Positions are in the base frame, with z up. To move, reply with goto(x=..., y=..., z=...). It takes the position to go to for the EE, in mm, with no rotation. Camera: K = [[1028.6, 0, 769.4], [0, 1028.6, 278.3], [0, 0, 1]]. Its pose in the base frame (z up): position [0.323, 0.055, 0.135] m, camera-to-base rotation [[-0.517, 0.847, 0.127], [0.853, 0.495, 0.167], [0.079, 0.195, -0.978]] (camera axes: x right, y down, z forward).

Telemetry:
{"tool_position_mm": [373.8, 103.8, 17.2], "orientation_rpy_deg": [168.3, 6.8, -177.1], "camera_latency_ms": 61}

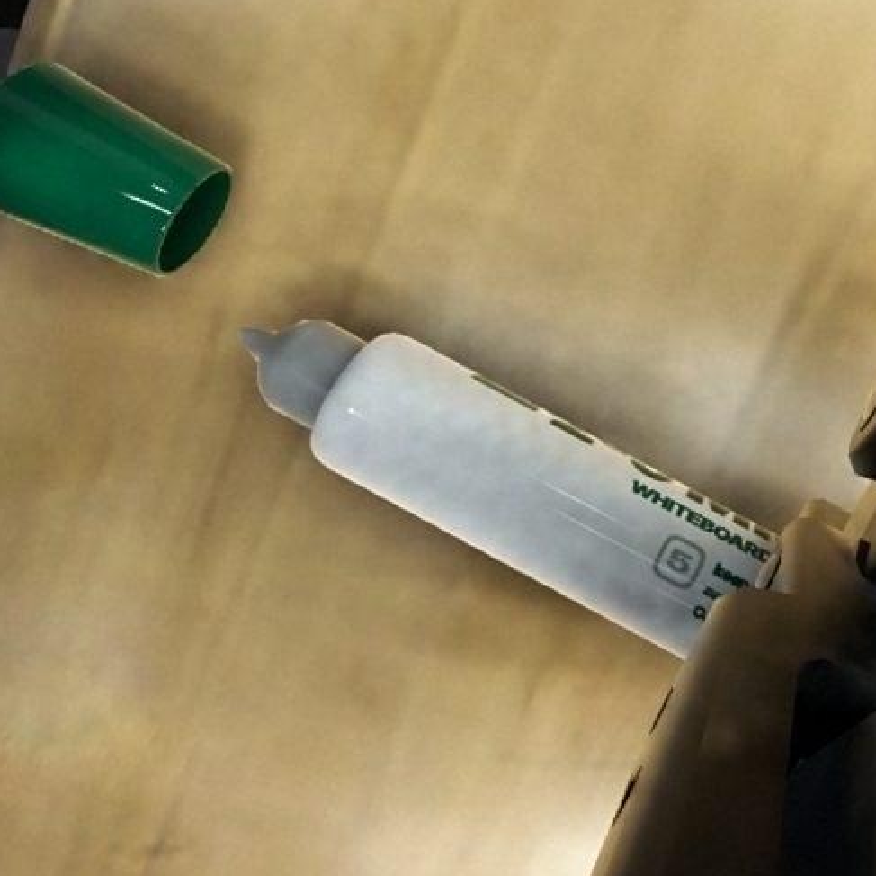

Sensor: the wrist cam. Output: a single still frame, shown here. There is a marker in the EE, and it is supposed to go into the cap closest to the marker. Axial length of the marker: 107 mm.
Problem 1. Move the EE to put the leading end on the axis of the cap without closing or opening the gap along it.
goto(x=364.5, y=103.5, z=15.8)
